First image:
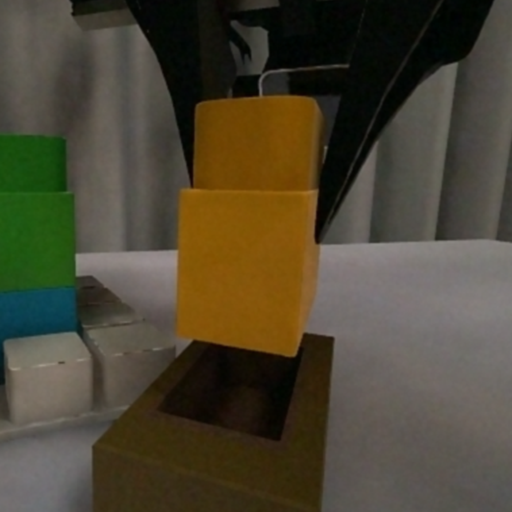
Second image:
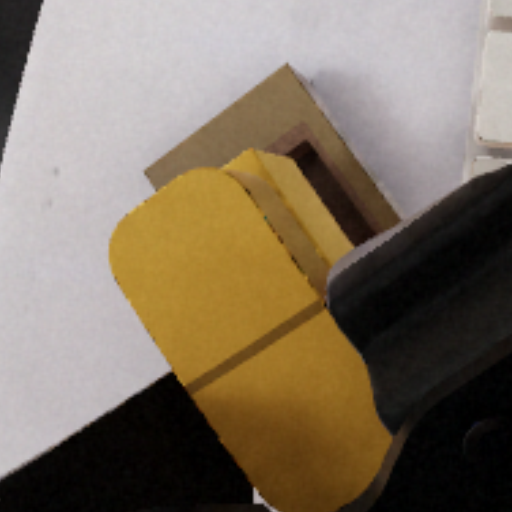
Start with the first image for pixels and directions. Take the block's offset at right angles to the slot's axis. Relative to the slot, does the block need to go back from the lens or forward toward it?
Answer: Forward toward the lens, 2.6 mm.

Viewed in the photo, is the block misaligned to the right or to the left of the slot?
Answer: Right
